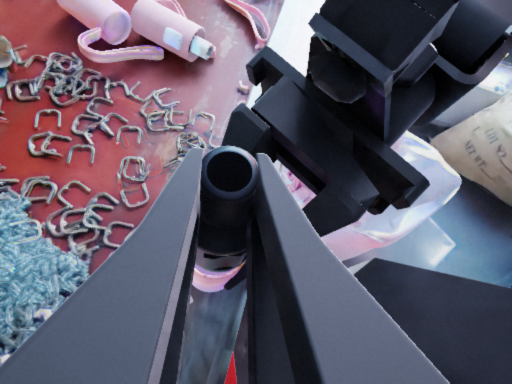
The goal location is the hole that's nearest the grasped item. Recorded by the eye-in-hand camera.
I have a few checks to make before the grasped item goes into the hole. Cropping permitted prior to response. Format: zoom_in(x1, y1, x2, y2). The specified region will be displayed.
zoom_in(100, 160, 310, 370)
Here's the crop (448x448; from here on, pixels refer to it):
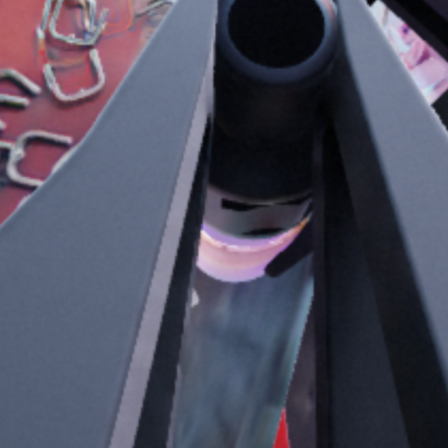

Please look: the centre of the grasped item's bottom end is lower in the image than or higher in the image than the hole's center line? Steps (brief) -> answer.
Leading end at (253, 162), hole at (247, 183)
Gap along the axis ≈ 31.3 mm
Pushed straight in, it lands at (245, 200)
Its miss has a component of 17.3 px toward the bottom of the picture
Scale that way ≈ 4.48 px/mm
Offset = 17.3 / 4.48 = 3.9 mm
So: Lower

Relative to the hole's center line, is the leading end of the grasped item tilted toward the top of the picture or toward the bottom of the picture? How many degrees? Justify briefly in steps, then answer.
Leading end at (253, 162)
50 mm back along its center line: (274, 35)
If it were straight, that would be at (280, 42)
The difference has a component of 6.9 px toward the top of the picture
At about 8.17 px/mm, that's 6.9 / 8.17 = 0.8 mm
Its back end leans asin(0.8 / 50) = 1° that way, so its leading end points toward the bottom of the picture
So: Down, 1°
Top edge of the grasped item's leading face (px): (257, 91)
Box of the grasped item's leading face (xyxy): [175, 92, 329, 240]
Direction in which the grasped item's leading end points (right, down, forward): [-0.15, 0.41, 0.90]
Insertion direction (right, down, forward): [-0.17, 0.39, 0.90]
